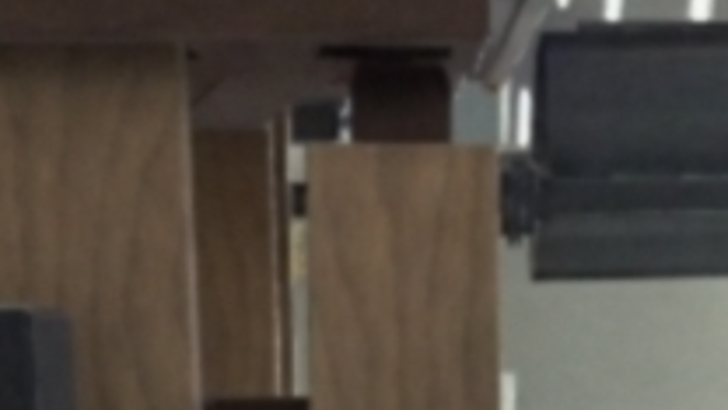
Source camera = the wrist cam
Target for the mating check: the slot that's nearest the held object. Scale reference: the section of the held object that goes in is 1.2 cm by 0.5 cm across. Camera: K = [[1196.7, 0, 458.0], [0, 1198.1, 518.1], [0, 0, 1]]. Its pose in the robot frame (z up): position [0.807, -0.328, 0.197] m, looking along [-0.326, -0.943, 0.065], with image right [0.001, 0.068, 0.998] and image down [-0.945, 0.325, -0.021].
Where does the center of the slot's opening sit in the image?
(382, 52)

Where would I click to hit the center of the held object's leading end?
(399, 69)

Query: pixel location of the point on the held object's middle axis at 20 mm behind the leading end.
(402, 237)

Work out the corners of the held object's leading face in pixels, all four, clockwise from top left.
(351, 61), (448, 62), (446, 76), (352, 76)

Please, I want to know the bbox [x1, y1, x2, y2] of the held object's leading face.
[351, 61, 448, 76]

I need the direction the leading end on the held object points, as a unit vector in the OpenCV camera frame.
[-0.02, -1.00, 0.02]

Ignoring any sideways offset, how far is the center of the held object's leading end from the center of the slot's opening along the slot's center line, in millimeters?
0.7 mm

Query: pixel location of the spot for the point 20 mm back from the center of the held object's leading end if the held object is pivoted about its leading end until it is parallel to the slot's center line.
(402, 242)

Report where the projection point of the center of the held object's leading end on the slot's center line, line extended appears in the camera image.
(382, 59)

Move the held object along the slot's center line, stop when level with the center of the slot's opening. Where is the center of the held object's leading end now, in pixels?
(399, 62)

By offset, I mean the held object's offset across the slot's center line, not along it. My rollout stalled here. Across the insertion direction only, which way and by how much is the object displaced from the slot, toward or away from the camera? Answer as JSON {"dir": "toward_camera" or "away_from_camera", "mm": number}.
{"dir": "away_from_camera", "mm": 5.4}

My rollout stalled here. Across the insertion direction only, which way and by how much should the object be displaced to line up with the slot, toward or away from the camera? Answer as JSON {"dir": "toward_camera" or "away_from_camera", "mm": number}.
{"dir": "toward_camera", "mm": 5.4}

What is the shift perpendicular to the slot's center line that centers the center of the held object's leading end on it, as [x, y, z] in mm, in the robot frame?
[0.9, 5.3, -2.1]

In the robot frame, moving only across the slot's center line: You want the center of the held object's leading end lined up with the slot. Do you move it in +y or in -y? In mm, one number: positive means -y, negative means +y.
-5.3

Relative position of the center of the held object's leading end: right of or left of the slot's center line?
Right

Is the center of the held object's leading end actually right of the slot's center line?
Yes

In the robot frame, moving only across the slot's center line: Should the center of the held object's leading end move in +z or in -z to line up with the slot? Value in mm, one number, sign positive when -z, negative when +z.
2.1

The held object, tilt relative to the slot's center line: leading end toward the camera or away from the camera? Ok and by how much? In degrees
Away, 11°

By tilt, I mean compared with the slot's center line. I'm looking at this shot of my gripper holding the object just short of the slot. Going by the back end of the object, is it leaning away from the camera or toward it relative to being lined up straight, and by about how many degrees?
Toward the camera, 11°

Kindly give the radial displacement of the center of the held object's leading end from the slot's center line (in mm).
5.7 mm
